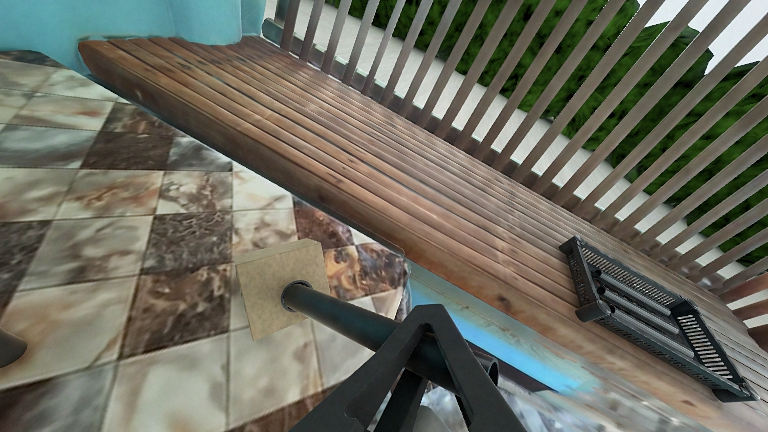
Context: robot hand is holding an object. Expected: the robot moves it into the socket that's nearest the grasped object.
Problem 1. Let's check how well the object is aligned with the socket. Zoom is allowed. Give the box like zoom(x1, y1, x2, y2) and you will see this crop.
zoom(250, 220, 360, 330)
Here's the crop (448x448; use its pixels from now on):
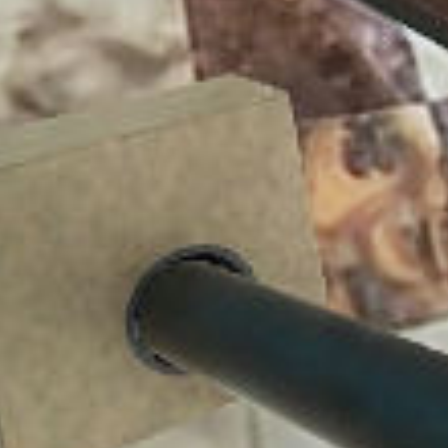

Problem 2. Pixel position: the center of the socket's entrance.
(195, 310)

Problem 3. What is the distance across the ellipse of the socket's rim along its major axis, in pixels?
126 px

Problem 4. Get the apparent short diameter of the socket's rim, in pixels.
104 px

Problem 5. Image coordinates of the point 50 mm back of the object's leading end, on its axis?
(352, 383)

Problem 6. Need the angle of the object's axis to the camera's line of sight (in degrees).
34 deg

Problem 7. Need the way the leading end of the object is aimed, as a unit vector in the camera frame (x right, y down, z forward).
[-0.76, -0.02, 0.65]

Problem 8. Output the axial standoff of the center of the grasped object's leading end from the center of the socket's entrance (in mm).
5.2 mm

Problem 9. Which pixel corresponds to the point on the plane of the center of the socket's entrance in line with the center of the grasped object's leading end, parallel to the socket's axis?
(176, 299)

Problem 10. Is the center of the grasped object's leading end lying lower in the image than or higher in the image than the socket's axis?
higher

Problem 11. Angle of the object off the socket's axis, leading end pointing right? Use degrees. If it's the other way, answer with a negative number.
-16

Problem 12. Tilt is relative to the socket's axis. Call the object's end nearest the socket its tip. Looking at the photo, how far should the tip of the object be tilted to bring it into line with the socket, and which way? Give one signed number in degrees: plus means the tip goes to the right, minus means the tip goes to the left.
16°
